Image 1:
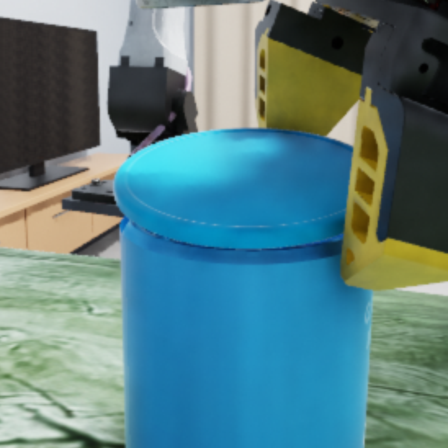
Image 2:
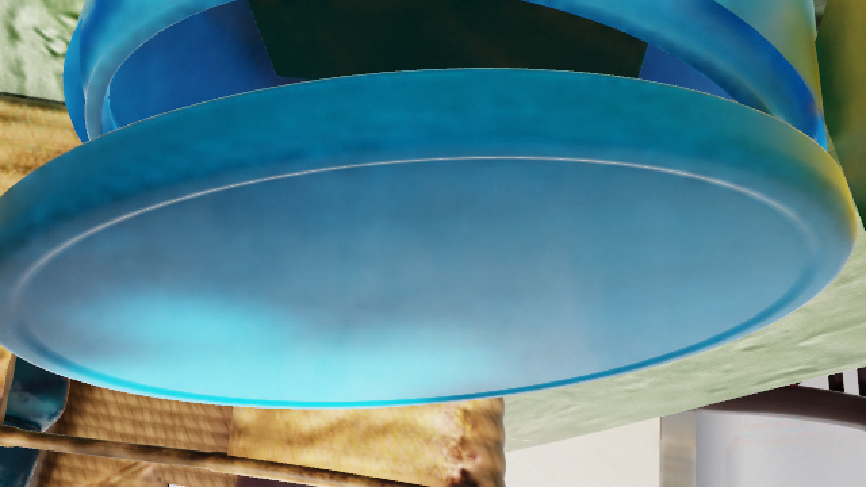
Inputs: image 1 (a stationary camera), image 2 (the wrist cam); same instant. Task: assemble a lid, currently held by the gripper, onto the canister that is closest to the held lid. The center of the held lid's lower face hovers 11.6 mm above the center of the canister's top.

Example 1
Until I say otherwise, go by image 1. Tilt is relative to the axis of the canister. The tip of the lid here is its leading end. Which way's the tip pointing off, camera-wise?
Away from the camera.

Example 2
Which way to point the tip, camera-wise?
Toward the camera.

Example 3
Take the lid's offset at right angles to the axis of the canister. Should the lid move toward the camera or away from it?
toward

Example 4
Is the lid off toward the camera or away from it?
away

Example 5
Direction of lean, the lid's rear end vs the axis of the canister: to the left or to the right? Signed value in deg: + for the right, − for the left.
-1

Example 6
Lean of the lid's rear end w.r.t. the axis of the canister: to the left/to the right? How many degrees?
left, 1°
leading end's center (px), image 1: (251, 180)
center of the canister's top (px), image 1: (250, 210)
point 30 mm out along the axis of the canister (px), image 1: (251, 133)
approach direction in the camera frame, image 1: [-0.02, 0.99, 0.17]
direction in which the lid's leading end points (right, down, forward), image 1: [-0.02, 0.93, 0.36]
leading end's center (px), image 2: (418, 289)
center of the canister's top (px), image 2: (433, 211)
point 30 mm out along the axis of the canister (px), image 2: (404, 435)
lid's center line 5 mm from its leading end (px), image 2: (421, 327)
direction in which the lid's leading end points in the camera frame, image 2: [-0.08, -0.93, 0.37]
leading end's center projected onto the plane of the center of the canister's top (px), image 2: (429, 209)
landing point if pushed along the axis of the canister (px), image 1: (251, 210)
